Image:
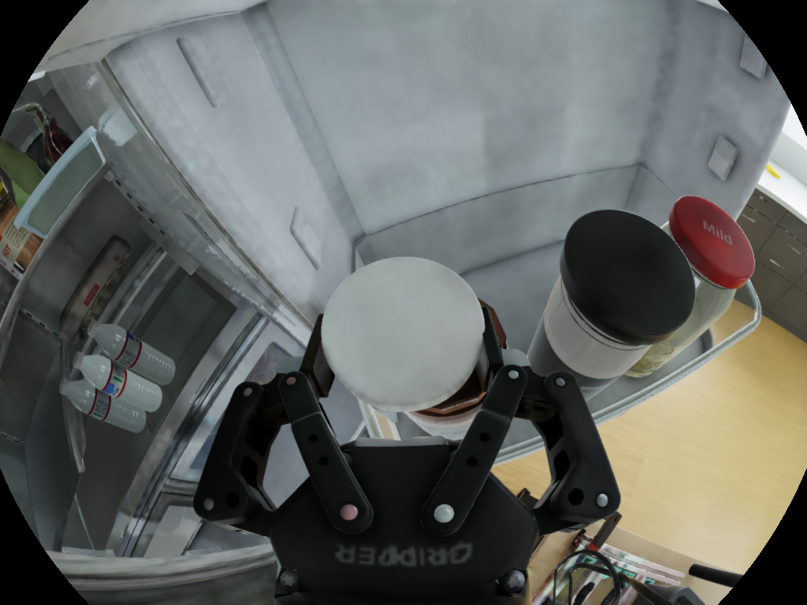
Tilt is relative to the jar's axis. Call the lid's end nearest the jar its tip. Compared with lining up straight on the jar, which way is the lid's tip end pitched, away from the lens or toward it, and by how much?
Away from the lens, 5°

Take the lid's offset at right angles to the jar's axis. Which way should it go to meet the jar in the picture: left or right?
Right

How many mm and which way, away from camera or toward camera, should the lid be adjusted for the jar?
6.2 mm toward the camera.

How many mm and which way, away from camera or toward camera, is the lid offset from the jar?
6.2 mm away from the camera.

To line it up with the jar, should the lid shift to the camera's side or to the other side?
the camera's side

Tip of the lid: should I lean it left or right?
Right.

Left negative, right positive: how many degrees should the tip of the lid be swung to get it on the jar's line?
8°
